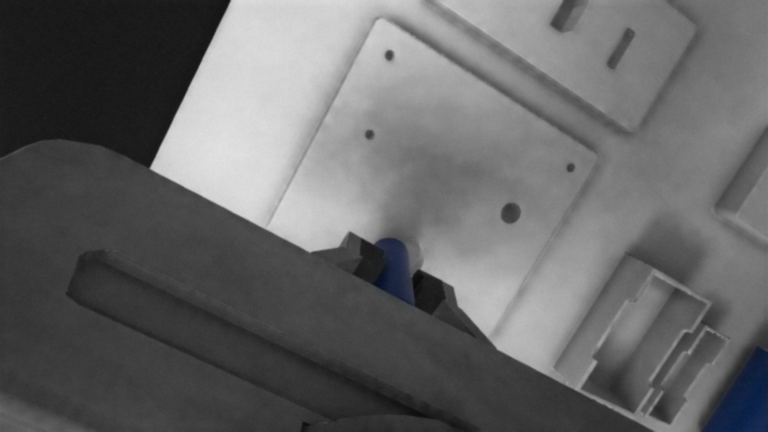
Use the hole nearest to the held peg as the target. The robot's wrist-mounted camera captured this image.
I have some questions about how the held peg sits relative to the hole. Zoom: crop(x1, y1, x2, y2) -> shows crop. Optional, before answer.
crop(290, 190, 440, 340)
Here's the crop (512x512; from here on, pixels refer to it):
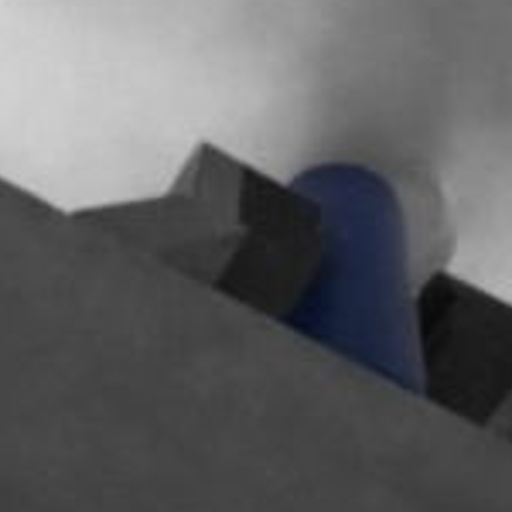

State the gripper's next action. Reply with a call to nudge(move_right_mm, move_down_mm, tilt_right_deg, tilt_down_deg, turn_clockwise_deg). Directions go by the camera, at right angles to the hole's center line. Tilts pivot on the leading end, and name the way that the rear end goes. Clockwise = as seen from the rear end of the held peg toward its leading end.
nudge(7.1, 2.3, 11, -5, 0)
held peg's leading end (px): [337, 224]
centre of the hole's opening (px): [391, 232]
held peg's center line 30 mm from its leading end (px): [341, 344]
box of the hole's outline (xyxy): [322, 165, 459, 299]
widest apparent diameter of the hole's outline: 141 px
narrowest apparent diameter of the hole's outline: 129 px
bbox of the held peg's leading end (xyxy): [270, 161, 405, 285]
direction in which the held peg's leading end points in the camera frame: [0.00, -0.34, 0.94]
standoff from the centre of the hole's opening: 0.002 m
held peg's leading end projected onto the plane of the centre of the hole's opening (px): [334, 218]
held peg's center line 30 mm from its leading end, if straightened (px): [396, 317]
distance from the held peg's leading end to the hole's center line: 0.007 m
